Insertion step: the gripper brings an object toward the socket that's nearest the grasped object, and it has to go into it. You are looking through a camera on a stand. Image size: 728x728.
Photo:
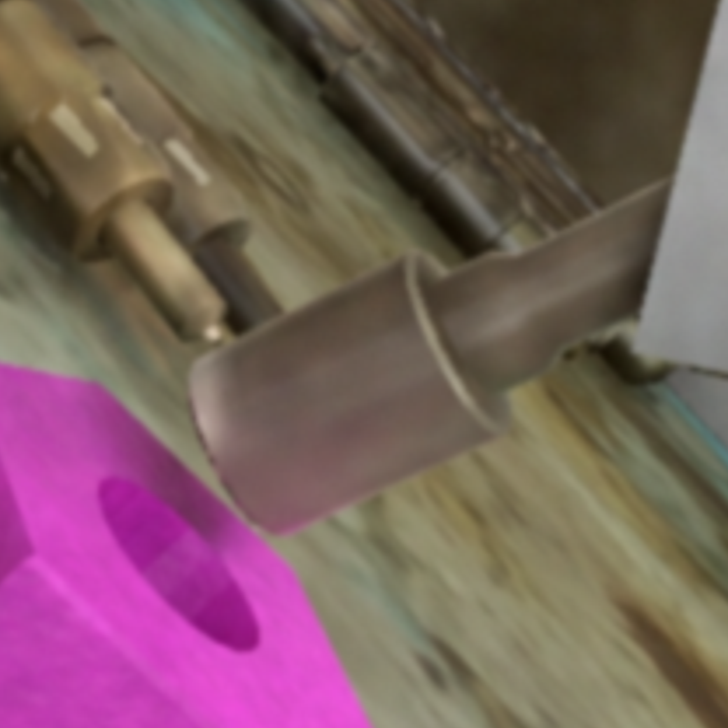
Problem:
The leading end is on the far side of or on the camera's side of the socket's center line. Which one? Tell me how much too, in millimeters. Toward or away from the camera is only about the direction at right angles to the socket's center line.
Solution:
9.8 mm to the far side
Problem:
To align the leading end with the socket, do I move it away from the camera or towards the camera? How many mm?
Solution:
9.8 mm towards
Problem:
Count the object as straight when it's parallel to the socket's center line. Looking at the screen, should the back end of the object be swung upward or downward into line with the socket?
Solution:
upward
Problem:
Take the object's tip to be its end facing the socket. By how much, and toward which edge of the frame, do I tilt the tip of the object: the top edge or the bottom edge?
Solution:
15° toward the bottom edge
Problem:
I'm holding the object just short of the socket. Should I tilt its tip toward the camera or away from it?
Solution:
Toward the camera.
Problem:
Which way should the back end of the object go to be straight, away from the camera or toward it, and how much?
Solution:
Away from the camera, 5 degrees.
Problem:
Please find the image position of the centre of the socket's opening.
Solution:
(179, 563)
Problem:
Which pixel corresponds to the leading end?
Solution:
(238, 448)
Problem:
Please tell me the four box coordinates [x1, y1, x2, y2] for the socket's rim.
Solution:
[97, 476, 259, 652]
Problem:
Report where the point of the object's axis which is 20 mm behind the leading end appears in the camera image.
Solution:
(502, 320)
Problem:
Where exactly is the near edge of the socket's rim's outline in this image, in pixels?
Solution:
(152, 588)
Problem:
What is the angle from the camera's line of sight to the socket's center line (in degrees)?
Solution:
72
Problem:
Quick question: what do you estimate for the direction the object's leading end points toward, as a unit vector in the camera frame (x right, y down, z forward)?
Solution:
[-0.77, 0.40, 0.49]
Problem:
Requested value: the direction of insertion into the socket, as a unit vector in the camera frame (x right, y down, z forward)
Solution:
[-0.66, 0.64, 0.40]
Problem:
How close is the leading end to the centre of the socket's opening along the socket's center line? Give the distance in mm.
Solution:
5.7 mm
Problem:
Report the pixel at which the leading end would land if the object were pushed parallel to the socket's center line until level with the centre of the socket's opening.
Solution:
(180, 500)
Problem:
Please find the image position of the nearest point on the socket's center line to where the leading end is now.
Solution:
(241, 507)
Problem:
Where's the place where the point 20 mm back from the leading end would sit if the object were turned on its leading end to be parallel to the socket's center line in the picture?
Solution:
(458, 250)
